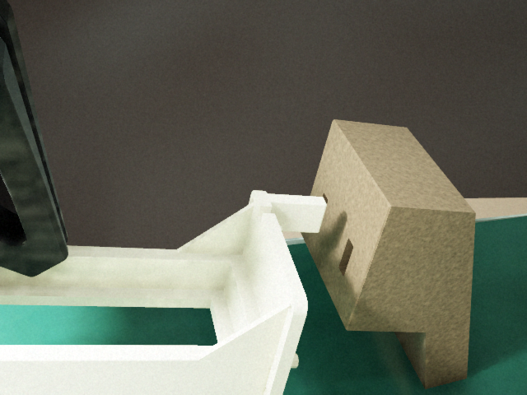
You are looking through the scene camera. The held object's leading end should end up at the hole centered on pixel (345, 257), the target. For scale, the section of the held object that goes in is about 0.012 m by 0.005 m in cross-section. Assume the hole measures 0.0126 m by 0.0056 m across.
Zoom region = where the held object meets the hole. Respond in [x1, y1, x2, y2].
[180, 100, 390, 310]
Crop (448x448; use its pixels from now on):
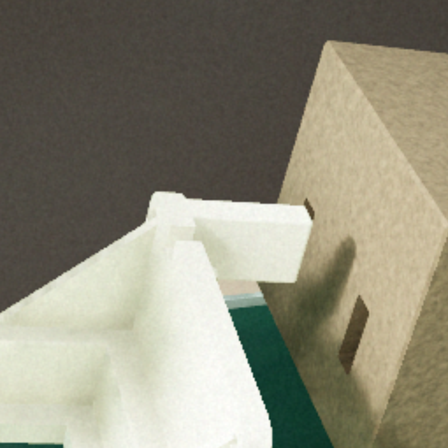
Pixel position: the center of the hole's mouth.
x=353, y=334
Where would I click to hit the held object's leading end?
x=300, y=244
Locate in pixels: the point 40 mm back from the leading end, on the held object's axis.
x=54, y=231
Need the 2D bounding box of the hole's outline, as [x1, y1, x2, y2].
[337, 292, 369, 377]
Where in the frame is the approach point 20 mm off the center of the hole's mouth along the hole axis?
x=236, y=328
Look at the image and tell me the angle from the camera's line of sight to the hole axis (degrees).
66°
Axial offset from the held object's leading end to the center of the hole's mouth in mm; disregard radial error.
9.9 mm
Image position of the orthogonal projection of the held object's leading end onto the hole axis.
x=296, y=331
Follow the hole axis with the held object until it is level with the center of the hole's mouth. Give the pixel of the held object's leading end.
x=358, y=249
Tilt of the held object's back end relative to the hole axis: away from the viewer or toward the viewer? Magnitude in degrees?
away, 2°
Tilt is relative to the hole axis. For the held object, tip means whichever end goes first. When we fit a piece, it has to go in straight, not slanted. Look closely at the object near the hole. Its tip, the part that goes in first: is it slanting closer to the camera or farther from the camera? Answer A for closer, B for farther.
A
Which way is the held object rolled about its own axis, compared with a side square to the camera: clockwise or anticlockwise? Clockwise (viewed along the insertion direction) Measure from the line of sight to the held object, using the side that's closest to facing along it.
clockwise
